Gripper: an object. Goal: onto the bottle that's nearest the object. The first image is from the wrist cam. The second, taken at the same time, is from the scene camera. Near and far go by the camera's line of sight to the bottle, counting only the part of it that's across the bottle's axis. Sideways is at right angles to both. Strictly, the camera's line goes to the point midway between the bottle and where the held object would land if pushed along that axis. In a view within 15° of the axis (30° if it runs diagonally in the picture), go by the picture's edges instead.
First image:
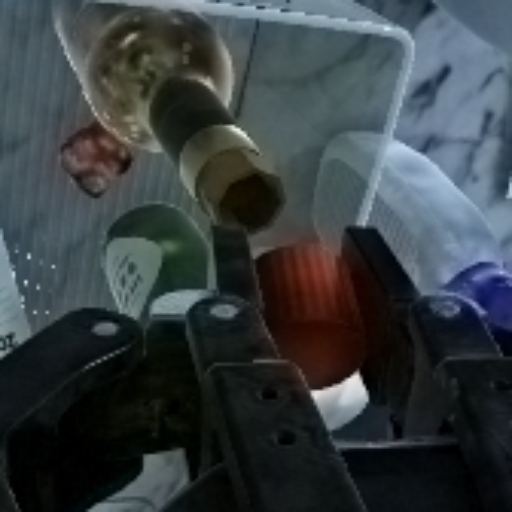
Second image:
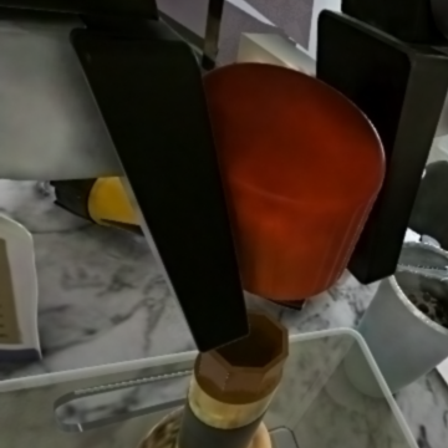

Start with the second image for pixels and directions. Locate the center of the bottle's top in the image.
[249, 339]
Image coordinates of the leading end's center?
[281, 239]
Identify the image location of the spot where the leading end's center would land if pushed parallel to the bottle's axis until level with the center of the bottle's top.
[244, 343]
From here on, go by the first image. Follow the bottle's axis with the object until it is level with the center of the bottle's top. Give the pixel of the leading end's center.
[243, 207]
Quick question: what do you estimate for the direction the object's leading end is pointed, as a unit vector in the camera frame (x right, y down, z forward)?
[0.00, -0.61, 0.79]
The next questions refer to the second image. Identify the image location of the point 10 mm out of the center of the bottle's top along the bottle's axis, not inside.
[258, 312]
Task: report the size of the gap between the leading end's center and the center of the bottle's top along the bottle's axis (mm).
32.1
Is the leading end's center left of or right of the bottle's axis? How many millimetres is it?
0.6 mm left
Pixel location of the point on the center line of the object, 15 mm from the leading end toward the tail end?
[296, 176]
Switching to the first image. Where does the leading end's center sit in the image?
[294, 283]
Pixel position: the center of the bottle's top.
[249, 204]
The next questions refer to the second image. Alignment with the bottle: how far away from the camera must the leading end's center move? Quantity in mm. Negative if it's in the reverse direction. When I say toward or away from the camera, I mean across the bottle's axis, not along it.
+1.5
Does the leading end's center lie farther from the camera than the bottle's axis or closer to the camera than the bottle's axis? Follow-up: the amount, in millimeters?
1.5 mm closer
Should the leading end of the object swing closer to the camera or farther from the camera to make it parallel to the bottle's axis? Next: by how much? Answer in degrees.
17.5° closer
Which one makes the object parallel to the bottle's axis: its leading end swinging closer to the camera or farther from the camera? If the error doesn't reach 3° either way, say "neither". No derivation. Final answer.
Closer
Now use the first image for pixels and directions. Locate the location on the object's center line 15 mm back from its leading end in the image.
[304, 339]
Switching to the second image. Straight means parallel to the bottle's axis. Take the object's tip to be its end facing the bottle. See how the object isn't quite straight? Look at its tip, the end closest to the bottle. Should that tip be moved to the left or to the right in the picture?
Left
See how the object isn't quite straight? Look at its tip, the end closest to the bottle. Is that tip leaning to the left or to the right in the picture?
Right
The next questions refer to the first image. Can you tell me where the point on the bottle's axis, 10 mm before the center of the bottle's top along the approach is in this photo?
[264, 225]
